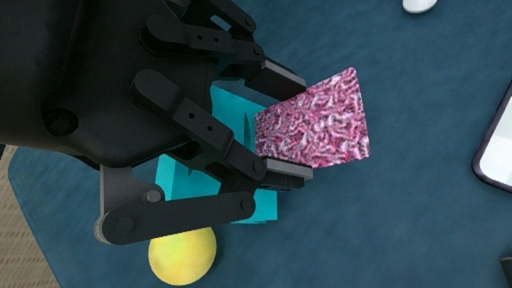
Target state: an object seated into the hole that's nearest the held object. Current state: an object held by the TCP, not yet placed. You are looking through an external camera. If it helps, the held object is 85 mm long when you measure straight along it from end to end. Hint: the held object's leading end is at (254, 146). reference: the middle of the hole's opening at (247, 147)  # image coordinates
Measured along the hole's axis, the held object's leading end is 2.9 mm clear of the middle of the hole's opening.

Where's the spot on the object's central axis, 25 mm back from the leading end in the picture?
(279, 138)
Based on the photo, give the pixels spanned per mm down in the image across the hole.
1.3
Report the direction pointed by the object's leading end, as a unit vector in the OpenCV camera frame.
[-0.70, 0.25, 0.67]
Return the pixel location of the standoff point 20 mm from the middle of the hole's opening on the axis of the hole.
(264, 140)
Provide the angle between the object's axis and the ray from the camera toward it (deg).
48
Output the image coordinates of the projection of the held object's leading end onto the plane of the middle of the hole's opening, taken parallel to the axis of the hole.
(252, 147)
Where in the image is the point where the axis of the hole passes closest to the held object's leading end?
(249, 146)
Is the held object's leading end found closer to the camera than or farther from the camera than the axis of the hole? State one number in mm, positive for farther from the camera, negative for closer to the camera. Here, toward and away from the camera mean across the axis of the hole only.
4.4
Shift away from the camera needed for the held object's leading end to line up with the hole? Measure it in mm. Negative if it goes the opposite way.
-4.4
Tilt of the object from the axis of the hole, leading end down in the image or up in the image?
up
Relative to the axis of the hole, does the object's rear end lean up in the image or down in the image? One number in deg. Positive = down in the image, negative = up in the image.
3
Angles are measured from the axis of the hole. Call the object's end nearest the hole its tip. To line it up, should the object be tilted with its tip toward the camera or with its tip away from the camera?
Tilt it 5° with its tip away from the camera.
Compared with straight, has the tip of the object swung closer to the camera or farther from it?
closer
